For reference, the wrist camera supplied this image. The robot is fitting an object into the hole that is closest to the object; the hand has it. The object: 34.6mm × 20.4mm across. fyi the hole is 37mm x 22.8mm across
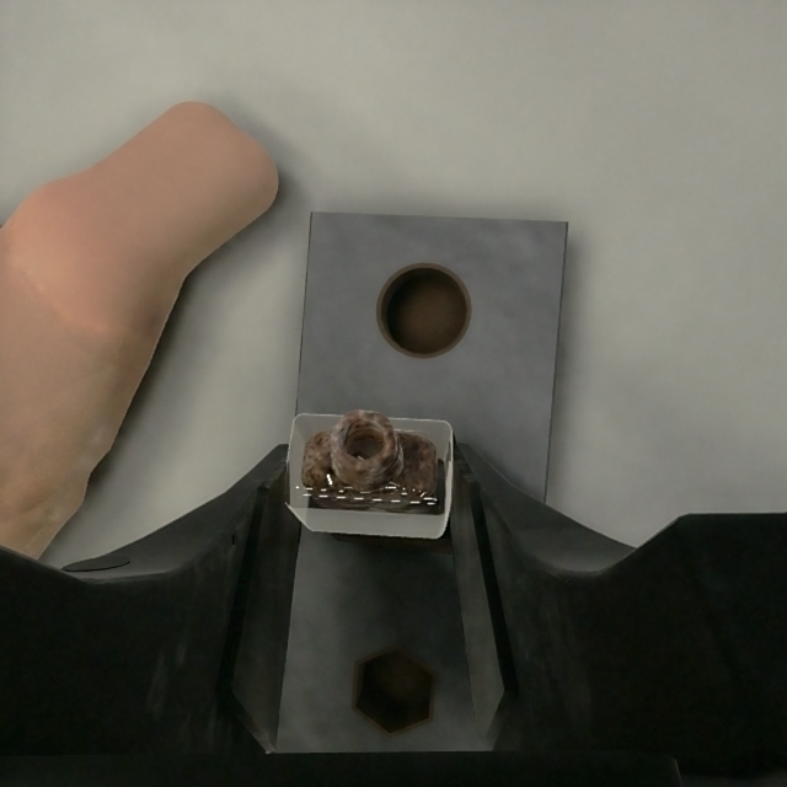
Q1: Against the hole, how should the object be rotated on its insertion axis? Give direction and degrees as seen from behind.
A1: Clockwise 2.8°

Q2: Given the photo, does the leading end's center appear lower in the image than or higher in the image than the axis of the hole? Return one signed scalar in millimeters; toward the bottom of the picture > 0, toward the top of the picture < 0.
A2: -2.7

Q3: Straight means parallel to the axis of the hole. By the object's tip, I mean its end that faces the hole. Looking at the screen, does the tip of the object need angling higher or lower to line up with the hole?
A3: Higher

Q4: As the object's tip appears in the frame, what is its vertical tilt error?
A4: Tip tilted down

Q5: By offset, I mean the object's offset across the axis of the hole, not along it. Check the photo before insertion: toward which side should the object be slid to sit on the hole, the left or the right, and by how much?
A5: The right, 6.9 mm

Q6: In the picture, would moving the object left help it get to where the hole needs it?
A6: No

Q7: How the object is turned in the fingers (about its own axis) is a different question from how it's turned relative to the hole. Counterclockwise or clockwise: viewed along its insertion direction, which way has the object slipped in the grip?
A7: It has slipped clockwise in the grip.

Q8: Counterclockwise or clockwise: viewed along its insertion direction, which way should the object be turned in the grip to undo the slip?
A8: It should be turned counterclockwise in the grip.

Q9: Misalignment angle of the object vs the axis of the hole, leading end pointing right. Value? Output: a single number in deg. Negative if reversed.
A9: -5.5

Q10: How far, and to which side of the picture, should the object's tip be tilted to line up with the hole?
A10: 5.5° to the right

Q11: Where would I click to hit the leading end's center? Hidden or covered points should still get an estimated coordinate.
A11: [377, 495]

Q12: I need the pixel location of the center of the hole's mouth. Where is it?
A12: [408, 501]

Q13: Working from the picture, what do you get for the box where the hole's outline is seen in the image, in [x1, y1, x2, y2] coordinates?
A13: [336, 452, 482, 552]

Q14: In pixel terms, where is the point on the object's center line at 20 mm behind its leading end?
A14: [372, 475]

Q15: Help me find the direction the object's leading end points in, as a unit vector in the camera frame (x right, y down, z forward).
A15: [0.03, 0.38, 0.92]

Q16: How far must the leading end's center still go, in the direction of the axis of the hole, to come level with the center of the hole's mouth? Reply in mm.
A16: Unclear from nearly end-on: roughly 0 to 14 mm. A look from the side would settle it.

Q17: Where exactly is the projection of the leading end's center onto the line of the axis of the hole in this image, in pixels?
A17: [404, 507]

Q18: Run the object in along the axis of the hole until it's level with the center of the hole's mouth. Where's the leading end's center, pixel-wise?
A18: [382, 490]
